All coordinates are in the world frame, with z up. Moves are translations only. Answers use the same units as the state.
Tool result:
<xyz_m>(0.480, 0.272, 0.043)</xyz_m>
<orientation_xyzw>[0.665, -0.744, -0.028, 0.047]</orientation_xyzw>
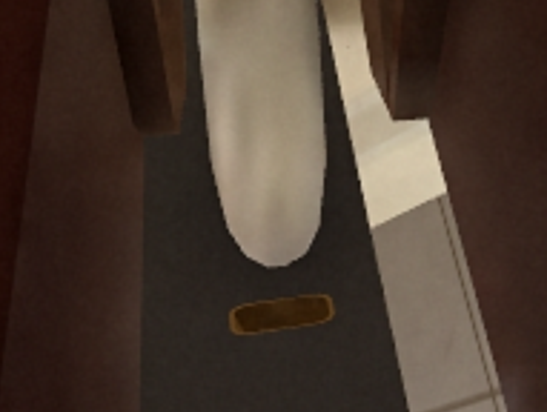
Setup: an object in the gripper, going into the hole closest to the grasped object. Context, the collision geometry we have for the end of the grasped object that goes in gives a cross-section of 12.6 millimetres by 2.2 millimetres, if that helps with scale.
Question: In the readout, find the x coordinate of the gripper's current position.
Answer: 0.480
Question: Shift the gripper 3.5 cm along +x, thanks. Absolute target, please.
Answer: (0.515, 0.272, 0.043)
